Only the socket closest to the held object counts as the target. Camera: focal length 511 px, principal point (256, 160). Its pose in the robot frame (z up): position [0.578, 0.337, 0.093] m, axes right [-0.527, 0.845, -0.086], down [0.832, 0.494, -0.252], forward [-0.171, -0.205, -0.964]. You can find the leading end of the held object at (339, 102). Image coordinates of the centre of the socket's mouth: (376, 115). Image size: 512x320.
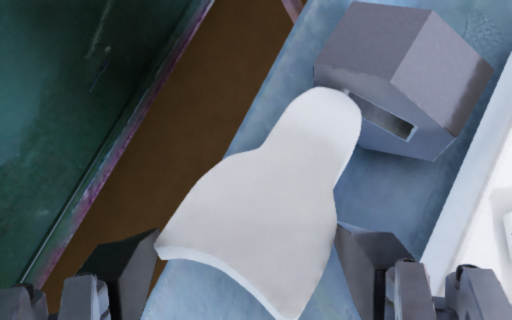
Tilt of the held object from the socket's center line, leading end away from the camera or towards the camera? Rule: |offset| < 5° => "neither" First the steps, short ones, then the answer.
If it were straight, the held object would be seen about 70° from end-on
It's seen about 59° from end-on
Its back end leans 70 - 59 = 11° towards the camera, so its leading end points away from the camera
So: away

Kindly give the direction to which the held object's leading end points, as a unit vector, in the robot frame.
[-0.98, -0.01, -0.19]

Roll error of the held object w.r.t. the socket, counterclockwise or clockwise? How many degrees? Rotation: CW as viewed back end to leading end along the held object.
1° counterclockwise

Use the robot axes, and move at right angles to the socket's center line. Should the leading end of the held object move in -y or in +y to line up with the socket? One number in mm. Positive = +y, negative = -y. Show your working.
Move right ≈ 15.1 mm, along [0.00, 1.00, -0.09]
Move away from the camera ≈ -0.8 mm, along [0.00, -0.09, -1.00]
y: 15.1 × 1.0 + -0.8 × -0.09 = 15.2 mm
So: 15.2

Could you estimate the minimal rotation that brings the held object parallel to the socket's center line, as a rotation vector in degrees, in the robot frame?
[0, 11, 0]

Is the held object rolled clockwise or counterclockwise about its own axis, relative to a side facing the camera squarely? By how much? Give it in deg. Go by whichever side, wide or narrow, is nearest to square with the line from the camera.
9° counterclockwise

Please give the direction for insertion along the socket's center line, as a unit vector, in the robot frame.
[-1.00, 0.00, 0.00]

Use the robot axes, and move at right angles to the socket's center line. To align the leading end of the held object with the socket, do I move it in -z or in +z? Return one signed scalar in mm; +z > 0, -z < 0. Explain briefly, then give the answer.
Move right ≈ 15.1 mm, along [0.00, 1.00, -0.09]
Move away from the camera ≈ -0.8 mm, along [0.00, -0.09, -1.00]
z: 15.1 × -0.09 + -0.8 × -1.0 = -0.6 mm
So: -0.6

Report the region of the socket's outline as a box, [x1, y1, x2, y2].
[341, 88, 415, 140]

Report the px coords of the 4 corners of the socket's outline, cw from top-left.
(344, 88), (415, 126), (405, 140), (341, 105)

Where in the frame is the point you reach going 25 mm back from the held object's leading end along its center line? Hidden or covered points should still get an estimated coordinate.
(308, 150)

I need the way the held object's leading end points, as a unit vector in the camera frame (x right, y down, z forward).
[0.53, -0.77, 0.35]

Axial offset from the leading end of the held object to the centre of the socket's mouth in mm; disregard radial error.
2.8 mm

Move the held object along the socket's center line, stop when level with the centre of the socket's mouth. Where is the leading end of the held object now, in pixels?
(342, 97)

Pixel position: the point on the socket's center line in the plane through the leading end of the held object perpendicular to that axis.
(372, 121)
